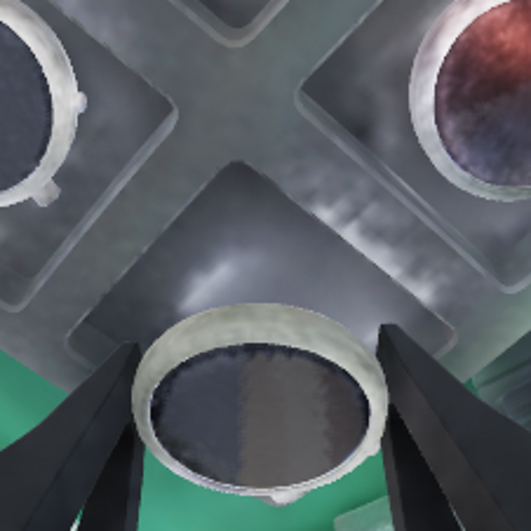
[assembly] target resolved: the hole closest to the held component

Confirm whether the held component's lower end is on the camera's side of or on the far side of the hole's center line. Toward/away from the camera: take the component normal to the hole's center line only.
Camera's side
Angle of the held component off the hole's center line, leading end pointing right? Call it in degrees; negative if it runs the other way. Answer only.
0.5
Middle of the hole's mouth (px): (259, 348)
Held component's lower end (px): (260, 394)
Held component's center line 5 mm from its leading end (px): (259, 414)
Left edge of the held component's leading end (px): (139, 390)
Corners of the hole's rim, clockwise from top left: (235, 152), (464, 337), (276, 476), (57, 346)
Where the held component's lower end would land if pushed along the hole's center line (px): (260, 329)
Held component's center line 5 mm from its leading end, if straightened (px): (260, 414)
